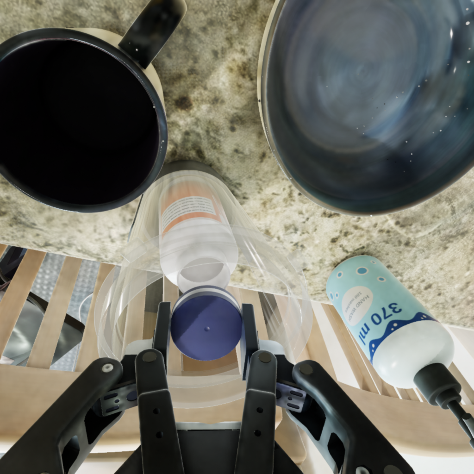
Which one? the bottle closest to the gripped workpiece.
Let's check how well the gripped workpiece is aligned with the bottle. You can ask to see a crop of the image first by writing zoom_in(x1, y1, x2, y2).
zoom_in(150, 200, 300, 350)
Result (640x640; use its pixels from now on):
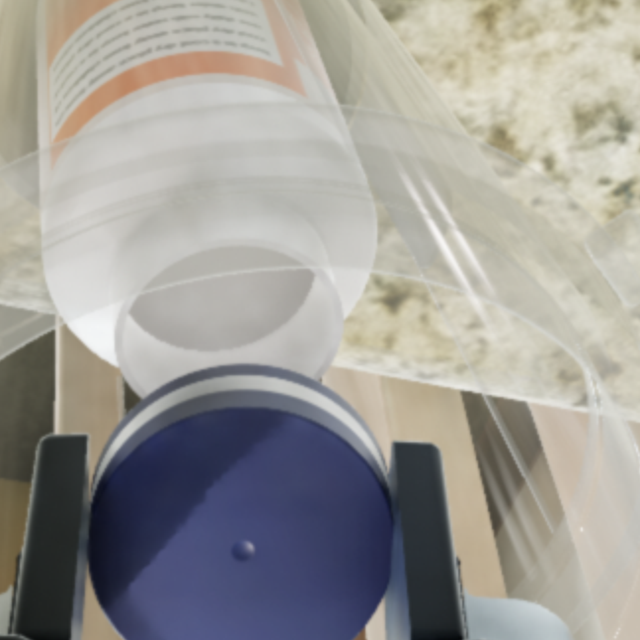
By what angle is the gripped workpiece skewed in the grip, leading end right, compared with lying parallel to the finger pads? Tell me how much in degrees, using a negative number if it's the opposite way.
-1
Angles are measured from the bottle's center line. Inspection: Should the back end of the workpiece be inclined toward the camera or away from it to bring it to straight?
The back end should be inclined 18° away from the camera.
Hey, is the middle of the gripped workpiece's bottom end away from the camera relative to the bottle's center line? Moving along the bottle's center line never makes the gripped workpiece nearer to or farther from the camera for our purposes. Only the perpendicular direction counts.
yes
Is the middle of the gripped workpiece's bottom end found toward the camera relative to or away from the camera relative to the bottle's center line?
away
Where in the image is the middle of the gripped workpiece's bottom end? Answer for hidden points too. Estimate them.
(241, 502)
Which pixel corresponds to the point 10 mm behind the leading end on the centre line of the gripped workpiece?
(242, 537)
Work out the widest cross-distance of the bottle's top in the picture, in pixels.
231
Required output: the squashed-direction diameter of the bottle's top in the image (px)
182
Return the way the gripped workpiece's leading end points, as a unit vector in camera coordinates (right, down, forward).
[-0.10, -0.23, 0.97]
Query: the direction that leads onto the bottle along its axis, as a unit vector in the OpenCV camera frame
[-0.20, -0.51, 0.84]
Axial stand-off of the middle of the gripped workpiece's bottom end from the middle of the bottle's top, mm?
14.9 mm
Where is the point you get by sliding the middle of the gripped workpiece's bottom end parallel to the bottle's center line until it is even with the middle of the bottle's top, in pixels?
(228, 429)
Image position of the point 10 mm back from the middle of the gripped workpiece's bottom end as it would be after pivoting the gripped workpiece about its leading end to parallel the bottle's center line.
(251, 556)
